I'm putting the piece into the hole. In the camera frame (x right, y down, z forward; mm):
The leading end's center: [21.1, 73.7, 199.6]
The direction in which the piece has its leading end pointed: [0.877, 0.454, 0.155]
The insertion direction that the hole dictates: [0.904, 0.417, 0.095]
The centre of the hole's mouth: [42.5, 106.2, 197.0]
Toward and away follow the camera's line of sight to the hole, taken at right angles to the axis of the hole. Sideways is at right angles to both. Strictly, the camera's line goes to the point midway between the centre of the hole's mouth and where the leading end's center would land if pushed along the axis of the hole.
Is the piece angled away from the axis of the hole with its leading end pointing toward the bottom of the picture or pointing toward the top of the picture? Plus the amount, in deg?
1° down
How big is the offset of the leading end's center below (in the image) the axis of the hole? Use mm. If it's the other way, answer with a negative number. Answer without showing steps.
-21
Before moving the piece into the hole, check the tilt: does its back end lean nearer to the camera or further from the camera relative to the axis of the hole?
nearer
